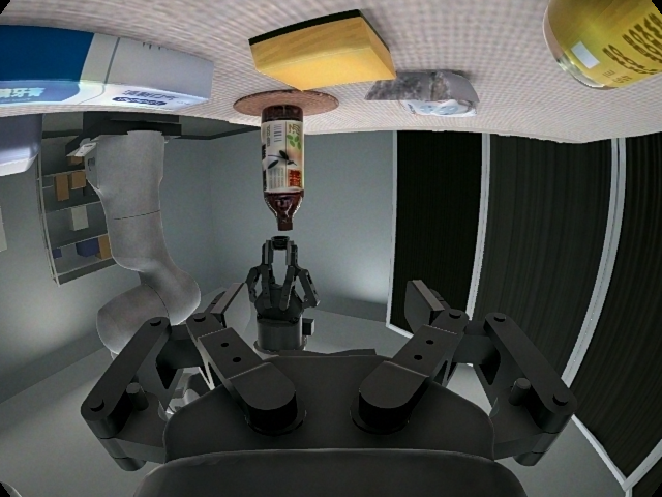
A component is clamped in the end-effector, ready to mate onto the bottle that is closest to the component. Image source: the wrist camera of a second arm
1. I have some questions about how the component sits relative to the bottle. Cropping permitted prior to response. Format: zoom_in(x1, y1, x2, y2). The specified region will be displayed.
zoom_in(230, 190, 340, 300)
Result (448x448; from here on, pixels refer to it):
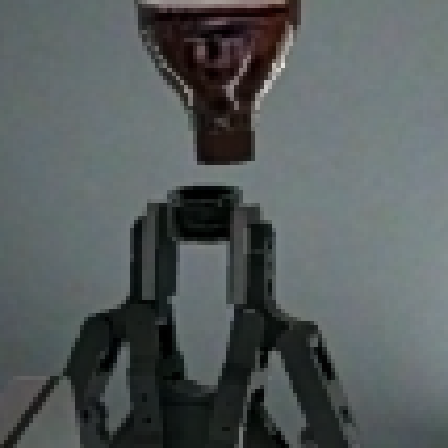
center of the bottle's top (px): x=224, y=159
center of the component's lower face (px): x=204, y=192
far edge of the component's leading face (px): x=204, y=184
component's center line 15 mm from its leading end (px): x=205, y=230
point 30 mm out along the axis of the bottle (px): x=228, y=235
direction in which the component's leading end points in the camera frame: [0.00, -0.97, -0.25]
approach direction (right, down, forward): [-0.01, -0.96, -0.27]
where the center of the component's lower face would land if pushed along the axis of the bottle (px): x=202, y=156
